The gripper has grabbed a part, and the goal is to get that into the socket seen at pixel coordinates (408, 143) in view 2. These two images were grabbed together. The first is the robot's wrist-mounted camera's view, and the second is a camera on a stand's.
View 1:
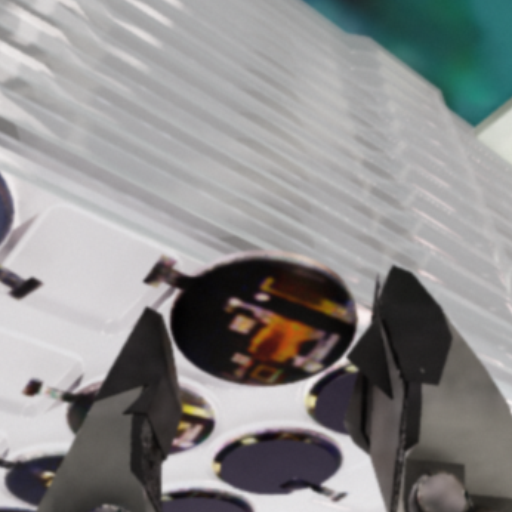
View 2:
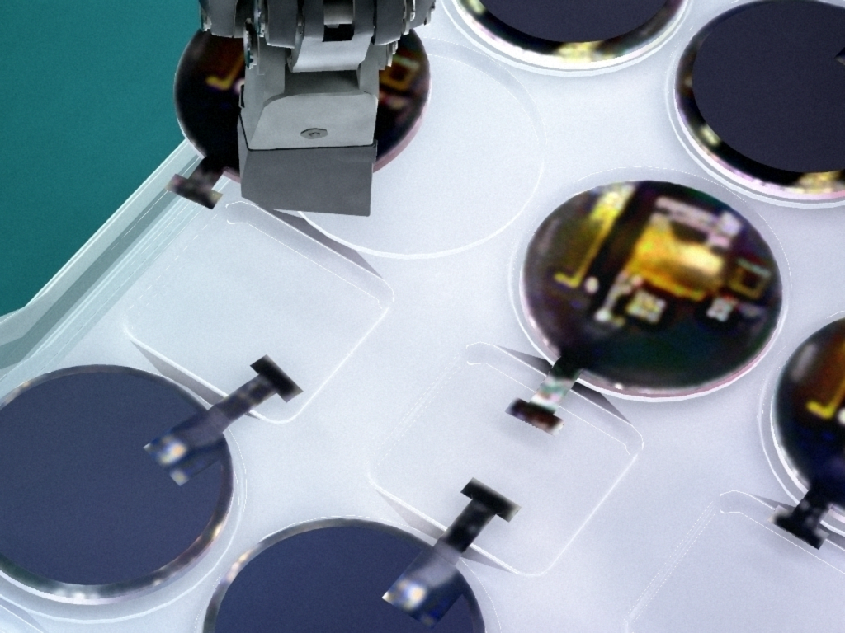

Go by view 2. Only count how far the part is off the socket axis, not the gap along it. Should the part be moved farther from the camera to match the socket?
No

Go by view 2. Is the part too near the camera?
No

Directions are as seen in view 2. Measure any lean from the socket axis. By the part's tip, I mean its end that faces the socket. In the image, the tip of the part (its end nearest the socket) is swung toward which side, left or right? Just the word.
right

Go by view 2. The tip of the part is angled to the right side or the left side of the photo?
It is angled to the right side.

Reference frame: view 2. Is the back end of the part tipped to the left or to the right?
left

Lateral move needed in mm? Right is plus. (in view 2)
19 mm
